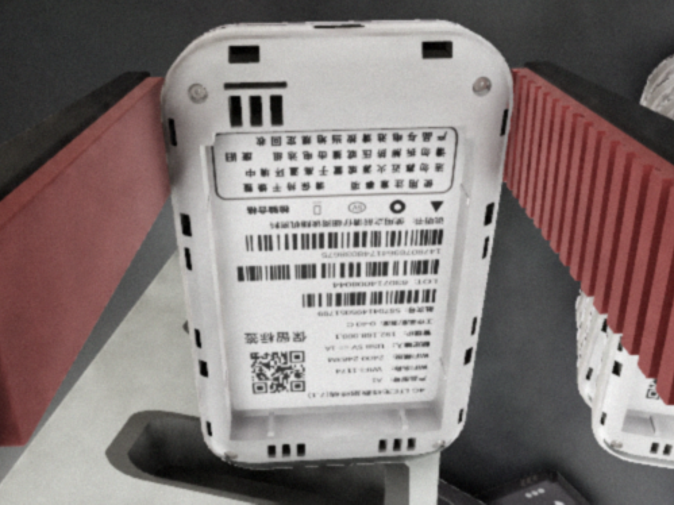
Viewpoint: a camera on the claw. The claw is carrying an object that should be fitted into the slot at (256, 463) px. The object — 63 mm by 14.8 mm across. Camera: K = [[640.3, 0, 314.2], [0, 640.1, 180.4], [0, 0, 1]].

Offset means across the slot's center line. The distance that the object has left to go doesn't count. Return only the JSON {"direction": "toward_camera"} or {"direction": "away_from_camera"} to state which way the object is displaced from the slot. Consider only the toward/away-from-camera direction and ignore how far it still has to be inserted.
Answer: {"direction": "away_from_camera"}
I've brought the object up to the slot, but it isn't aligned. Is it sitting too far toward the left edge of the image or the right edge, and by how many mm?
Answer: The right edge, 19.6 mm
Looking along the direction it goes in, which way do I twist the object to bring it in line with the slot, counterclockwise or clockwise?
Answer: Twist it 16° clockwise.
